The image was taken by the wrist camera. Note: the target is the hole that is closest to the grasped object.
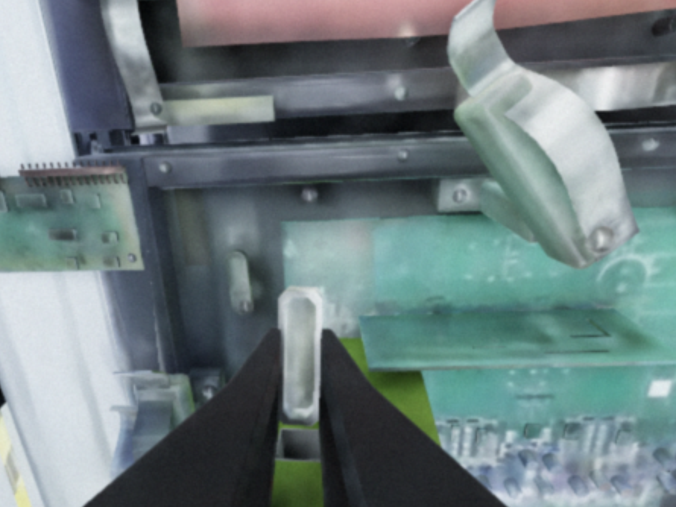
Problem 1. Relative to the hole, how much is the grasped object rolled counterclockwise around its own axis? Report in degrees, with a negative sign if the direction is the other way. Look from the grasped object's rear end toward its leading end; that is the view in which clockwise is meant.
1.1

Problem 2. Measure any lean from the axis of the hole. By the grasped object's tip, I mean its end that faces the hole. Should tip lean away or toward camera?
away

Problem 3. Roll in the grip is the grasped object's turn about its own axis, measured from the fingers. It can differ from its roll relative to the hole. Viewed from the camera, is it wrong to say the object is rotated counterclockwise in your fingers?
Yes

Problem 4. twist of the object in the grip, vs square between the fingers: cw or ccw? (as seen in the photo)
cw

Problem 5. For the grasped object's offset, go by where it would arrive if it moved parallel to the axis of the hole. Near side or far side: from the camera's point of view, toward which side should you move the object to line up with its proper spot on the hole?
Far side

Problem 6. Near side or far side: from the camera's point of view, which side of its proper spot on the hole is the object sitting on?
Near side

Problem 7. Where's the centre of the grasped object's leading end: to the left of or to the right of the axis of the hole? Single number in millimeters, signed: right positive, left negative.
0.1

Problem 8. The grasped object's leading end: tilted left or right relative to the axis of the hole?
Left

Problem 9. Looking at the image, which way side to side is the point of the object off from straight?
Left

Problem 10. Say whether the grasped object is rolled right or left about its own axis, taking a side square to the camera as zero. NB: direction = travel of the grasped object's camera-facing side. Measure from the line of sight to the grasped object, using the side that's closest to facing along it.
Left
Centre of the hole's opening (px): (300, 444)
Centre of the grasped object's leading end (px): (299, 416)
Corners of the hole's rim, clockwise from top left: (282, 429), (323, 431), (320, 460), (276, 458)
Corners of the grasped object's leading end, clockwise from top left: (282, 408), (319, 410), (317, 426), (277, 424)
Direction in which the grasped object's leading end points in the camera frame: [-0.02, 0.99, 0.11]
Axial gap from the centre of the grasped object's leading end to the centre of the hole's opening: 12.1 mm
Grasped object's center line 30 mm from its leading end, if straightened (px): (293, 319)
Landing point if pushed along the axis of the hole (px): (301, 451)
